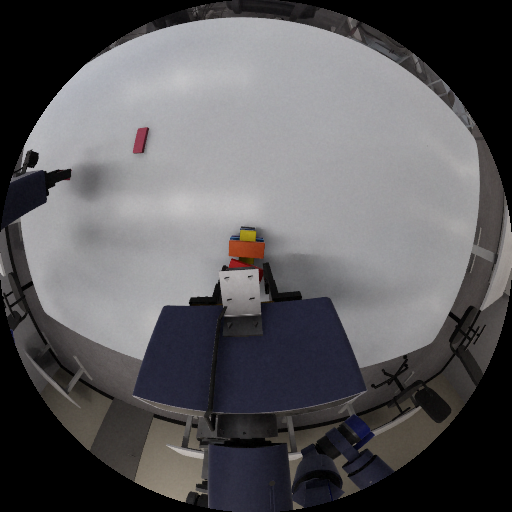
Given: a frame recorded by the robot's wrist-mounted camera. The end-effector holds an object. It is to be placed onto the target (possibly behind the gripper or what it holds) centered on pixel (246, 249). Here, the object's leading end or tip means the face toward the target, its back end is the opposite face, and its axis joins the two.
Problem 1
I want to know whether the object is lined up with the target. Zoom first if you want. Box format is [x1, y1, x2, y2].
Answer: [190, 210, 290, 310]
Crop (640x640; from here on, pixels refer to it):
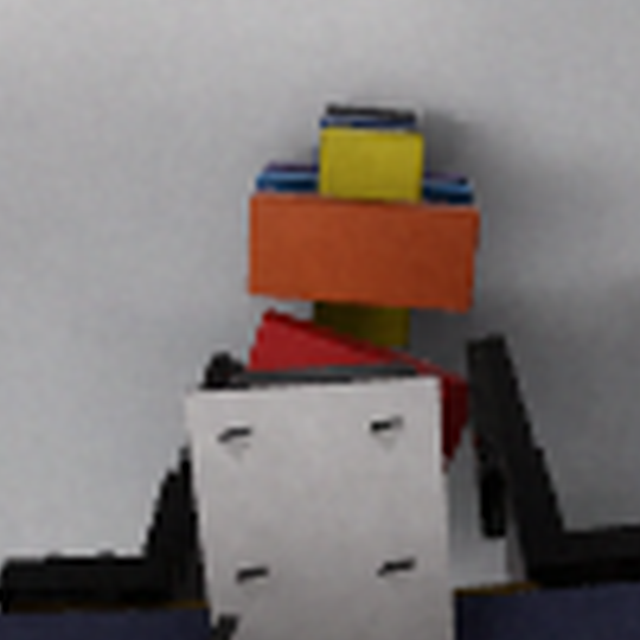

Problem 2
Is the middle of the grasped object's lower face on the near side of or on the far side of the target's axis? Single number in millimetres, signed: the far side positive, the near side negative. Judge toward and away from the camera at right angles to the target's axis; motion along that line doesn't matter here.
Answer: +26.0

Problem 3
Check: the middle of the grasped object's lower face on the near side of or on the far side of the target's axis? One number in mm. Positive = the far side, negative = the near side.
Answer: +26.0

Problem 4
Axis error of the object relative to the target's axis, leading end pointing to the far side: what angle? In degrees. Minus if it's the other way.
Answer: +3

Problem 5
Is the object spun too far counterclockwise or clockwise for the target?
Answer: Clockwise

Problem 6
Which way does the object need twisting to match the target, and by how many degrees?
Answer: Counterclockwise, 15°

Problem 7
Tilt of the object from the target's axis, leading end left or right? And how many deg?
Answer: 0°

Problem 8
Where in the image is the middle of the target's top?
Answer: (361, 255)

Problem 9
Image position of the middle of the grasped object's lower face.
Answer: (356, 387)

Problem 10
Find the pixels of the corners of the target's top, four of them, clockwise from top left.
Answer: (248, 196), (482, 212), (472, 314), (244, 298)

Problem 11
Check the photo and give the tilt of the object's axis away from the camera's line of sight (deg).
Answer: 20°

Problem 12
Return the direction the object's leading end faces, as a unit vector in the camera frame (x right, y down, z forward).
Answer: [-0.02, -0.27, 0.96]

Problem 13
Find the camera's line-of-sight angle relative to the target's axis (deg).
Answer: 16°

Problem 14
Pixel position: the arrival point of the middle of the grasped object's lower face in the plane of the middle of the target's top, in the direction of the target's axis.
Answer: (357, 384)
